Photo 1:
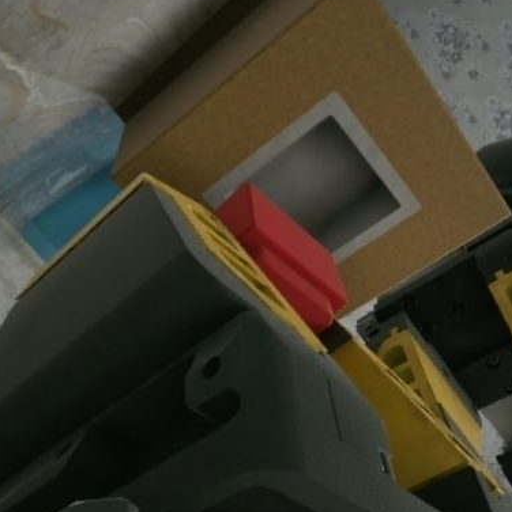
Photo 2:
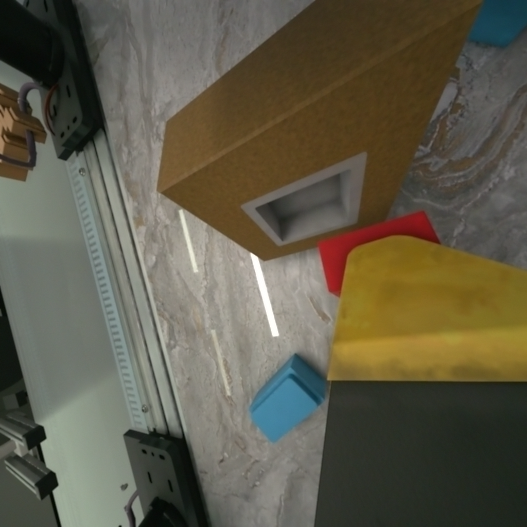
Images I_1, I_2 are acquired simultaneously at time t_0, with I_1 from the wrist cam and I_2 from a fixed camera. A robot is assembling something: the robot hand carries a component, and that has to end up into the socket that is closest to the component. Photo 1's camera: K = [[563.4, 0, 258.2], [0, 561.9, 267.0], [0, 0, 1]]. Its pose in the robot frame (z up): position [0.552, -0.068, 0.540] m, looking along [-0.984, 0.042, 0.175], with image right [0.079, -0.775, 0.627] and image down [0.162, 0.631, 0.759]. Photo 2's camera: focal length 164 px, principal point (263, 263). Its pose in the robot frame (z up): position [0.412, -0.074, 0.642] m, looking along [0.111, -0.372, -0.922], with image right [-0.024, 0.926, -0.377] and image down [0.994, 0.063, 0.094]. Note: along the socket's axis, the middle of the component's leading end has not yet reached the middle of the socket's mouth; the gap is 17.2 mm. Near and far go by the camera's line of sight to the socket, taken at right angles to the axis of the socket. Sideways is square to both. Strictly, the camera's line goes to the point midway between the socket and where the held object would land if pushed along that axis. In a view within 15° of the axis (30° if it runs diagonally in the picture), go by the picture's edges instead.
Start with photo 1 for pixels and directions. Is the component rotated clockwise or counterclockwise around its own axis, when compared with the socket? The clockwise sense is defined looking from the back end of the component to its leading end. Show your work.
Across its leading end, its midline runs from (204, 295) to (292, 219)
Matched to the socket, that would run from (200, 292) to (296, 223)
So it's rolled about 5° counterclockwise
Final answer: counterclockwise
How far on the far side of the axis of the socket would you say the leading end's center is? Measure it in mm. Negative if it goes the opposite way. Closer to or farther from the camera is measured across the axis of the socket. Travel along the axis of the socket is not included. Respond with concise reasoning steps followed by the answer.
Photo 1: leading end at (246, 259), socket at (314, 201)
Photo 2: leading end at (363, 244), socket at (306, 215)
Let g be the gap along the axis, d the offset away from photo 1's camera, and s the offset to the right in photo 1
s ≈ -20.3 mm
In photo 1 it looks 8.8 mm out along the axis: 0.53 g + 0.84 d + 0.11 s = 8.8
In photo 2 it looks 17.9 mm out along the axis: 0.84 g - 0.5 d - 0.22 s = 17.9
Solving: g = 17.3 mm, d = 2.2 mm
Final answer: 2.2
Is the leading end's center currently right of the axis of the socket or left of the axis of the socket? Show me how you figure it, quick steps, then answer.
Leading end at (246, 259), socket at (314, 201)
Gap along the axis ≈ 17.2 mm
Pushed straight in, it lands at (243, 222)
Its miss has a component of 73.7 px left
Scale that way ≈ 3.63 px/mm
Offset = 73.7 / 3.63 = 20.3 mm
Final answer: left
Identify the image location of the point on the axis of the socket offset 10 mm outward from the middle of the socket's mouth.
(320, 220)
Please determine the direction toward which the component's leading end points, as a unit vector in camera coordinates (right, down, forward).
[-0.09, -0.59, 0.80]
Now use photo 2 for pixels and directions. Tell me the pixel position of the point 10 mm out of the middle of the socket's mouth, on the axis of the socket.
(311, 235)
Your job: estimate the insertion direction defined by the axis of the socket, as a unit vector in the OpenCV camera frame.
[-0.11, -0.93, 0.34]
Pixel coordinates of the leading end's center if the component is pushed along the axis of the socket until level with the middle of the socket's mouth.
(351, 210)
